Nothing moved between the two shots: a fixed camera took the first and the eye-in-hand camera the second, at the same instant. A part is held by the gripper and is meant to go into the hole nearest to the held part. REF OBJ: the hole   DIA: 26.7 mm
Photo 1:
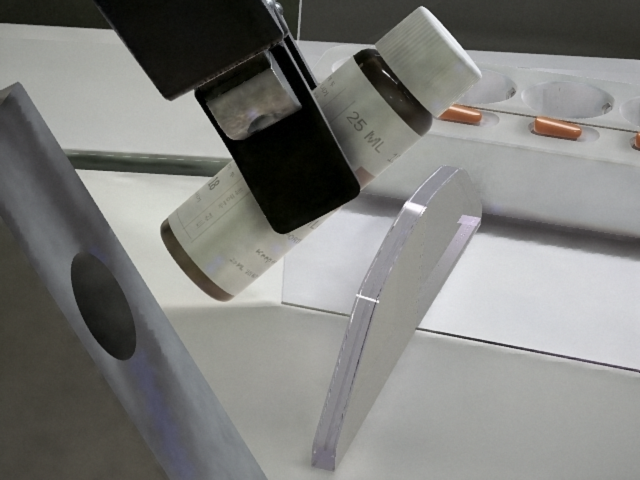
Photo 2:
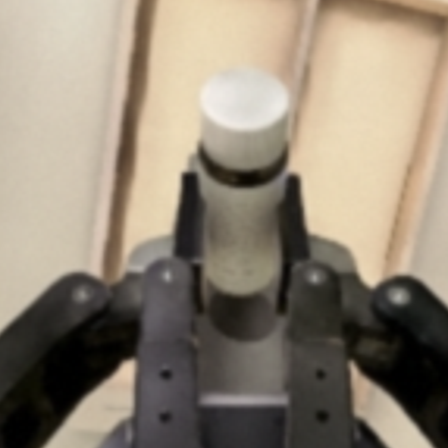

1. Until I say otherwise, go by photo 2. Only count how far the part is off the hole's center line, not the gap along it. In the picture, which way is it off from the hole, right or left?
left
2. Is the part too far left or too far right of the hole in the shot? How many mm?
Left, 6 mm
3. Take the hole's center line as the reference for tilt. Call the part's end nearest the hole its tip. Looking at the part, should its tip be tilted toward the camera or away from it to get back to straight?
toward
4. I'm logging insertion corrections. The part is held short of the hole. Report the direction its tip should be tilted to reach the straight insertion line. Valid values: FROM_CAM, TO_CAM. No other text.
TO_CAM
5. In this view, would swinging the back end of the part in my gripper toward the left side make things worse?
Yes
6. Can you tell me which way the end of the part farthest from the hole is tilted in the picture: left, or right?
Left
